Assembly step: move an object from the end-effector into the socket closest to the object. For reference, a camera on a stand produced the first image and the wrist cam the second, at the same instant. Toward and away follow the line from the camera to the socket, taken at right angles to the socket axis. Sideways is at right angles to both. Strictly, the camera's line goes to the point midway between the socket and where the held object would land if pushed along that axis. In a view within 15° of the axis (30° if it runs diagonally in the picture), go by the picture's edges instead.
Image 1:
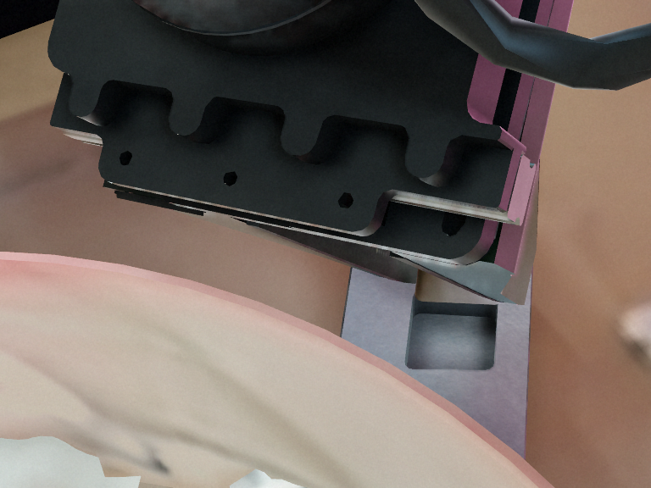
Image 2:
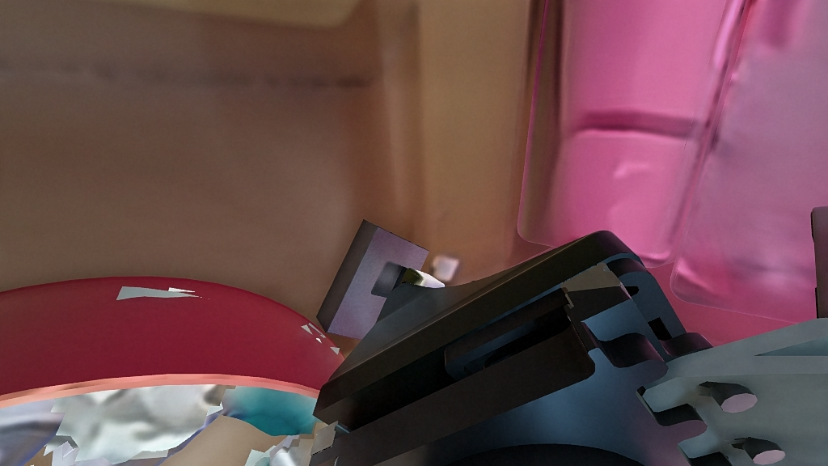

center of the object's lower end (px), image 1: (461, 265)
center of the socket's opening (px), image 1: (452, 330)
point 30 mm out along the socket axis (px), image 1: (456, 246)
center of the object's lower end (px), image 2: (411, 288)
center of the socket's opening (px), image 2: (391, 281)
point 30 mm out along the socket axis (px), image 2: (416, 300)
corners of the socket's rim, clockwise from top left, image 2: (386, 259), (410, 269), (395, 301), (370, 293)
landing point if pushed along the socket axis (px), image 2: (395, 276)
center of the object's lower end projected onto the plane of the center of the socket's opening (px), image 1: (459, 318)
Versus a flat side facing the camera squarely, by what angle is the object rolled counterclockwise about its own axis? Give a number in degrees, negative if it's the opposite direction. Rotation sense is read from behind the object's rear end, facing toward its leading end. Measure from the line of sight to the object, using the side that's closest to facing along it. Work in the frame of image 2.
13
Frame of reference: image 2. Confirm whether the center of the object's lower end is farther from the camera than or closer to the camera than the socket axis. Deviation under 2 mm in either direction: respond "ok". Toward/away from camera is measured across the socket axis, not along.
ok
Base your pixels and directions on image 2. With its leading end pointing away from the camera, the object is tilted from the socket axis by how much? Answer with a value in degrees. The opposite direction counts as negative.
-4
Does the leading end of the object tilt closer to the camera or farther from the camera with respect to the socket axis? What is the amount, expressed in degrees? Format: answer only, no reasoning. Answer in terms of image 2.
4° closer
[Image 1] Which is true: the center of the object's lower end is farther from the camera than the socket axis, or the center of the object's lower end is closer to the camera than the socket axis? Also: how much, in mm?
4 mm farther
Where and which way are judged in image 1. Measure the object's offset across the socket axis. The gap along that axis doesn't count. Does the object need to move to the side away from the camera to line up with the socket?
No
